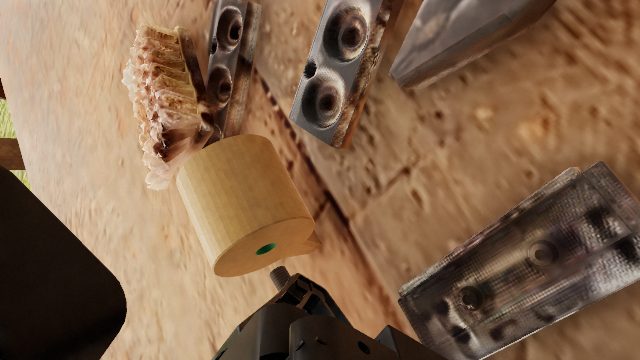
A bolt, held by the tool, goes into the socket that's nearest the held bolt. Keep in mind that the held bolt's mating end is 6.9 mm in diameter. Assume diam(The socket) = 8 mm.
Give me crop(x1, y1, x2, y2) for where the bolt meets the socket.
crop(210, 210, 310, 310)
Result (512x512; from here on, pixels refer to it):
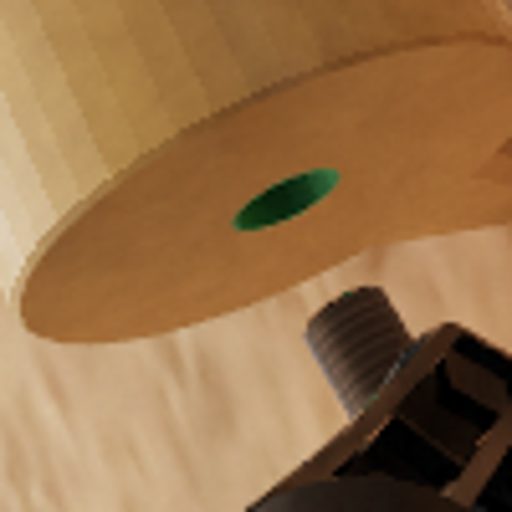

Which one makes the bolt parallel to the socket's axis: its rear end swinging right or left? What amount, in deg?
Left, 5 degrees

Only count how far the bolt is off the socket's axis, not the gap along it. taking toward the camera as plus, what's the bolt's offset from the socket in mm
-3.4 mm

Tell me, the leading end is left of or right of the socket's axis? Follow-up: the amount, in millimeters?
Right, 0.1 mm

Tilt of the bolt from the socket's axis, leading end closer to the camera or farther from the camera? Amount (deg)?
0 degrees

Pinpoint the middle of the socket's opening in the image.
[286, 200]

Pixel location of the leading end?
[340, 307]

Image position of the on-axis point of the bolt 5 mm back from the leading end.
[374, 365]

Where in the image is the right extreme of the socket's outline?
[336, 175]

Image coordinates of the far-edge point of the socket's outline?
[294, 215]

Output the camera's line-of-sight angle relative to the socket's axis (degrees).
71 degrees

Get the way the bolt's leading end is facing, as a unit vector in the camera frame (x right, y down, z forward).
[-0.53, -0.76, 0.38]

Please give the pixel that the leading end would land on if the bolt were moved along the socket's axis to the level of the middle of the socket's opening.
[294, 212]
